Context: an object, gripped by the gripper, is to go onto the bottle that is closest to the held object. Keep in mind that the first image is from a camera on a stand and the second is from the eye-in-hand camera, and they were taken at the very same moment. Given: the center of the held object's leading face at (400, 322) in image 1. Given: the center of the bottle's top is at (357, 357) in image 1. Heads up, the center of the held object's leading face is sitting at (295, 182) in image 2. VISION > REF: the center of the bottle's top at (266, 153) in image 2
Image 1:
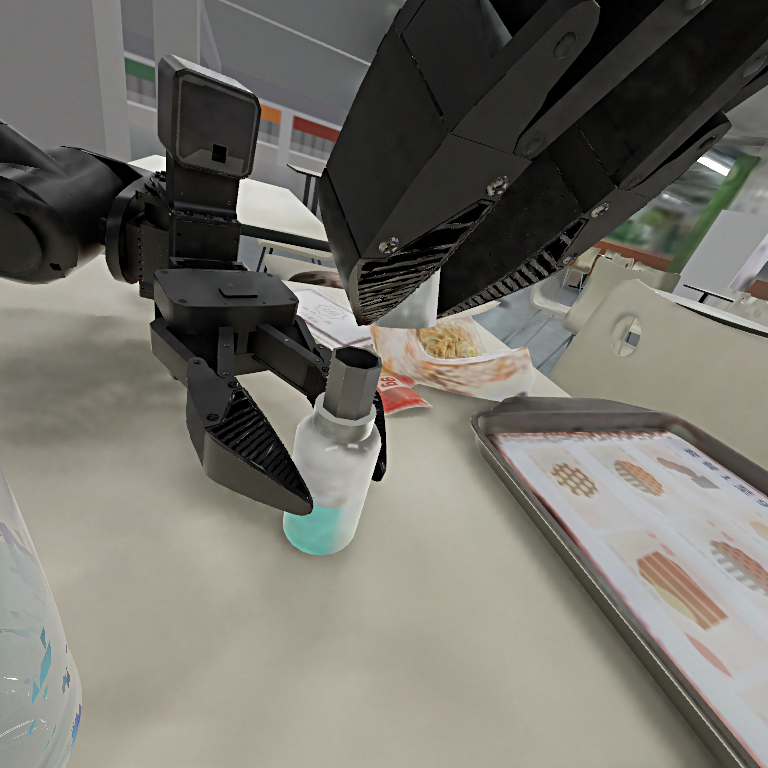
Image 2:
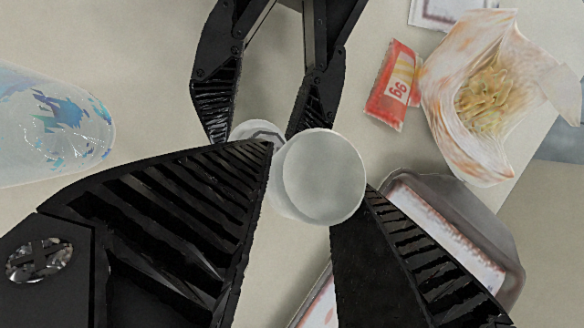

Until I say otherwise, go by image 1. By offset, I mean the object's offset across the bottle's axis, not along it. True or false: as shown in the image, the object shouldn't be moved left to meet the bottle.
False

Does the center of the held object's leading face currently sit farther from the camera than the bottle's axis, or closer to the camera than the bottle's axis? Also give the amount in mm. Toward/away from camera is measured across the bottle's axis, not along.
2.5 mm farther

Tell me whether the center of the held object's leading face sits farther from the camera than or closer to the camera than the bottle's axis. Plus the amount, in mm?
2.5 mm farther

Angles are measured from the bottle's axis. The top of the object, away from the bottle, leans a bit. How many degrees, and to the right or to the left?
12° to the left

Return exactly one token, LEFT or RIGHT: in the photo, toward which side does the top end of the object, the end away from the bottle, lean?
LEFT

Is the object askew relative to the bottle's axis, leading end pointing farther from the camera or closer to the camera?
Closer

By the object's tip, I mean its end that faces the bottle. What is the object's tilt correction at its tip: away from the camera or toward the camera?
The tip needs 11° away from the camera.
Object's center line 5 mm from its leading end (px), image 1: (401, 309)
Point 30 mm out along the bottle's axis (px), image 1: (373, 284)
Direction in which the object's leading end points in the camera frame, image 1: [-0.03, 0.95, 0.32]
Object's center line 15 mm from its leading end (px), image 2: (310, 178)
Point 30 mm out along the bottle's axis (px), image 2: (278, 159)
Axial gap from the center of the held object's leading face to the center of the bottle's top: 17.9 mm
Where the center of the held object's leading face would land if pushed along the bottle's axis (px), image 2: (285, 175)
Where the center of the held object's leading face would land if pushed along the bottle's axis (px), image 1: (389, 362)

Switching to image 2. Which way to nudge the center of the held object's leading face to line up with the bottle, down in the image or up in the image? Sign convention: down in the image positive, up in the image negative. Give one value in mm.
-10.4

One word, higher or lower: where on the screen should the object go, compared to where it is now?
higher
